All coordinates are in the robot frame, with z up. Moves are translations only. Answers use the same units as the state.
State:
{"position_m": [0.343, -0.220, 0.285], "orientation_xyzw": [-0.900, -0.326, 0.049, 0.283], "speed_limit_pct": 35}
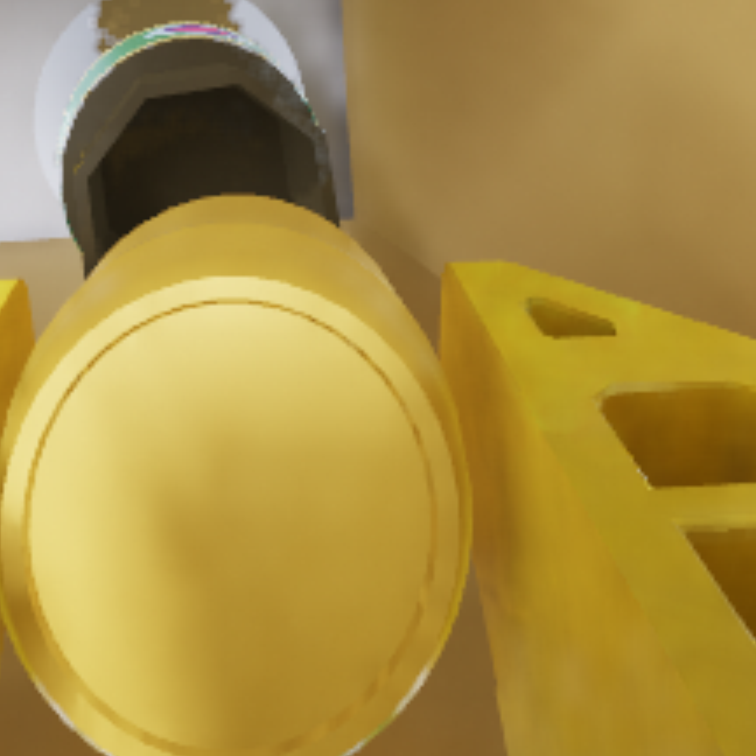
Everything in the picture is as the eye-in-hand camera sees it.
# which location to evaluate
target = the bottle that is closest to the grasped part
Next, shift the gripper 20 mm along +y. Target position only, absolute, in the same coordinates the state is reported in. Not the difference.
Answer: [0.343, -0.200, 0.285]

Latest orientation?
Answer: [-0.900, -0.326, 0.049, 0.283]
